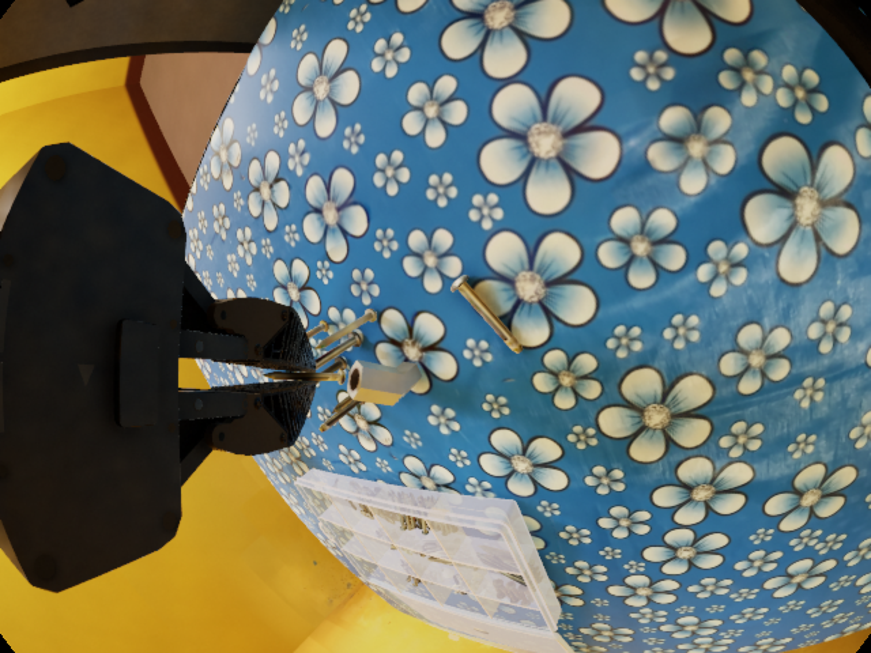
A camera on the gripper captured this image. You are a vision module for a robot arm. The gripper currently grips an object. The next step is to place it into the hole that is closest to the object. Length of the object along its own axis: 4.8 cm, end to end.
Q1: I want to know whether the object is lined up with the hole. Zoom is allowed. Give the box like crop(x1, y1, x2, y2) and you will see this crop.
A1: crop(260, 310, 400, 450)
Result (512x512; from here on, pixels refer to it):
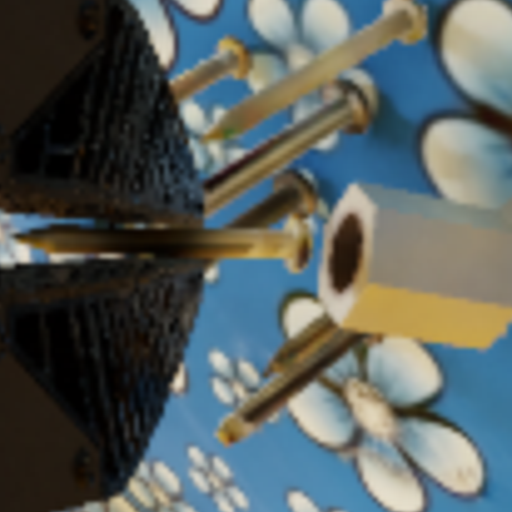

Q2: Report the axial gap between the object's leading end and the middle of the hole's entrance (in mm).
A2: 5 mm

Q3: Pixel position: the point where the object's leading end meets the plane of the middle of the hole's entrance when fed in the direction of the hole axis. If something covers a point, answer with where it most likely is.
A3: x=338, y=250

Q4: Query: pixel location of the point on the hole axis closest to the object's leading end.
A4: x=315, y=247

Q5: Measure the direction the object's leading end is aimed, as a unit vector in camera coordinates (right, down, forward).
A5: [0.83, 0.07, 0.55]

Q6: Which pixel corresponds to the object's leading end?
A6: x=308, y=244

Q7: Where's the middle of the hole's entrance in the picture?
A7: x=345, y=253

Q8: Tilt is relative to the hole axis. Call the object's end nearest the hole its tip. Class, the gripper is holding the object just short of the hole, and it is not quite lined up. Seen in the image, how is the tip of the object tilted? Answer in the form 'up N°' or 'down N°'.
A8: up 9°

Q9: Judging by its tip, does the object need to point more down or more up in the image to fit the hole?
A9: down

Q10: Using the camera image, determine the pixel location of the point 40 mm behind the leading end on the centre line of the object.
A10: x=62, y=239
